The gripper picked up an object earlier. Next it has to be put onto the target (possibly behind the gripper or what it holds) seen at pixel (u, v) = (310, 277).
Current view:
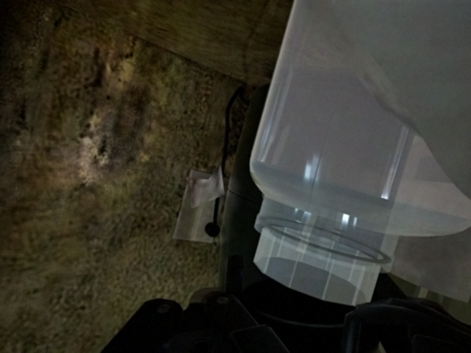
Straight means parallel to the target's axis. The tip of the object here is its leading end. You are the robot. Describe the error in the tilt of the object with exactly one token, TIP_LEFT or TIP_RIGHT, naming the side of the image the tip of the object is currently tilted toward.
TIP_LEFT

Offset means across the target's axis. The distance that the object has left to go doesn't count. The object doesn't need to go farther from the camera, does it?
Yes, it does.

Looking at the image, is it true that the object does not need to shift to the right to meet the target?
Yes

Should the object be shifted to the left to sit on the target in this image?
Yes
